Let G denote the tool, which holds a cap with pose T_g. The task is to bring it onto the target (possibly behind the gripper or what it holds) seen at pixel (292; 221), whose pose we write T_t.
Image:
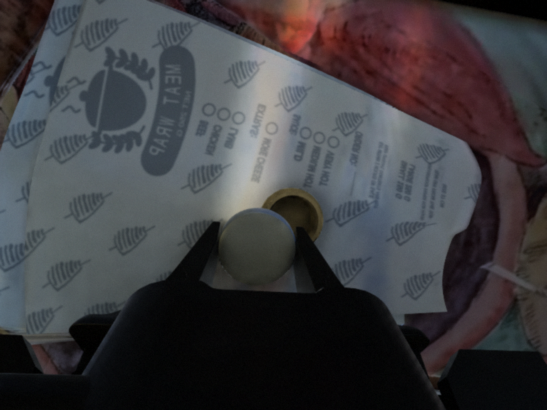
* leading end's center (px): (257, 244)
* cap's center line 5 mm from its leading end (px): (257, 247)
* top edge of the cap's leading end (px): (257, 207)
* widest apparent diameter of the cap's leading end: 76 px
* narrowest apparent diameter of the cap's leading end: 71 px
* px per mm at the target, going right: 1.7
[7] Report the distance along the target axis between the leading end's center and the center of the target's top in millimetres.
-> Hard to tell from nearly end-on: probably 4 to 22 mm. A side view would settle it.
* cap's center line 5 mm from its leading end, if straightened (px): (257, 246)
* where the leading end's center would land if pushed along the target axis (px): (257, 239)
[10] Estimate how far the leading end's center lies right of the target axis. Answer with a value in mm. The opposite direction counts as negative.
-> -20.2
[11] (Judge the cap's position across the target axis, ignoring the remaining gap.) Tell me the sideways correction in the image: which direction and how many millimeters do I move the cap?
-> Right, 20.2 mm
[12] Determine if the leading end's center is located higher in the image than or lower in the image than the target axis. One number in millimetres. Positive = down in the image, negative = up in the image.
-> 10.6
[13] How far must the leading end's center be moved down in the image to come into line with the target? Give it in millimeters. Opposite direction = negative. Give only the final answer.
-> -10.6
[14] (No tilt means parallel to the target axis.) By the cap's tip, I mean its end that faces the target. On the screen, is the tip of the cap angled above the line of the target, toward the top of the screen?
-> Yes
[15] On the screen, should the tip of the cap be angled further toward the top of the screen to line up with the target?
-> No
